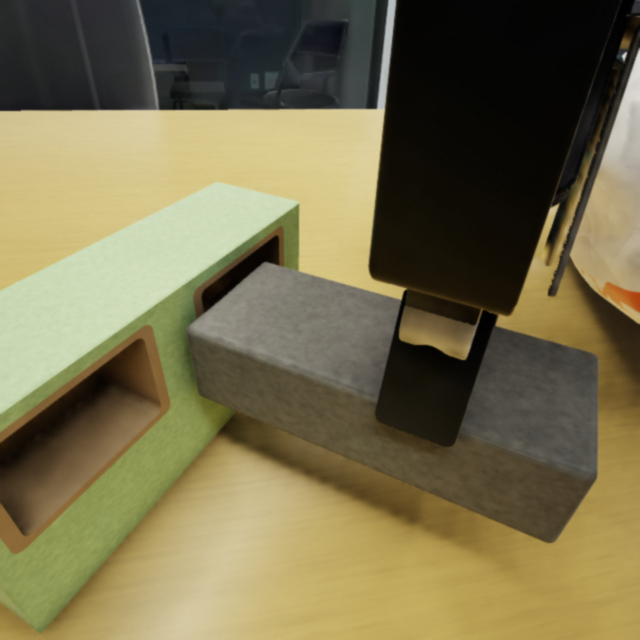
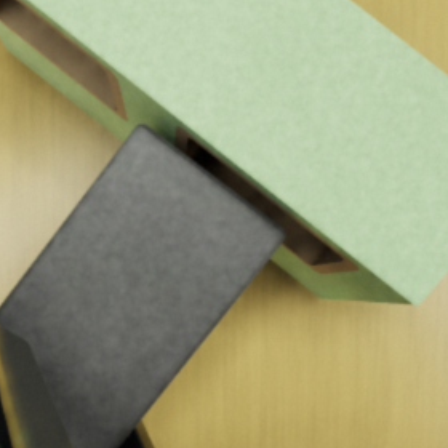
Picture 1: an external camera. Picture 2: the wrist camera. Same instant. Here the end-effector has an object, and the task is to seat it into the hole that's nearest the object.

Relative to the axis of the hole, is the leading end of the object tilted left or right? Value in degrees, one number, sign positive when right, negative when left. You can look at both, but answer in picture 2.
-1

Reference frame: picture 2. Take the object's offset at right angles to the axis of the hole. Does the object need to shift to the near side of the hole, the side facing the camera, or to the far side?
near

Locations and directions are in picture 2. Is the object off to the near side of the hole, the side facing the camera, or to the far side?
far

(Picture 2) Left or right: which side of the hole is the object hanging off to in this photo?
left

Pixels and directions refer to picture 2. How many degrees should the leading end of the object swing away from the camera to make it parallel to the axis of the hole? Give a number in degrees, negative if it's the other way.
-1

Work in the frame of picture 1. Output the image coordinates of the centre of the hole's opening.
[246, 295]

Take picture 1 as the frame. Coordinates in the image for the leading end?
[231, 324]

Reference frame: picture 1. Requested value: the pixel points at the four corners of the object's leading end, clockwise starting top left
[182, 326], [263, 259], [267, 323], [196, 396]

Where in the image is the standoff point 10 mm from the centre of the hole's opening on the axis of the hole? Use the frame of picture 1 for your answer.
[267, 302]

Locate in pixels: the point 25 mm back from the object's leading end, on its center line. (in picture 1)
[289, 344]

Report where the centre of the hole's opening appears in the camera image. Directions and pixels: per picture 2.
[256, 207]

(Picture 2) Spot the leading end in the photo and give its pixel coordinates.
[210, 186]

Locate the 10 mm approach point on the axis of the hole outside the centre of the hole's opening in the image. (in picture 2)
[233, 235]

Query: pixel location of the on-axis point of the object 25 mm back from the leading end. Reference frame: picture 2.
[157, 255]

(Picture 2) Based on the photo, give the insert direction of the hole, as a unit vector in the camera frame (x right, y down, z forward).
[0.62, -0.78, -0.09]

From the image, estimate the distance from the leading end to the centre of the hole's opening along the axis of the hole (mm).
2.5

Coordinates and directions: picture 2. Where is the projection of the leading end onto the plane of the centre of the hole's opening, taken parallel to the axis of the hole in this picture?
[215, 179]

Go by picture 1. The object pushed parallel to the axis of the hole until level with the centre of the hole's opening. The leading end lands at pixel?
[226, 322]

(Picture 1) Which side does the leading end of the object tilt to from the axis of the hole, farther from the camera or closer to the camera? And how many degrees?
0°
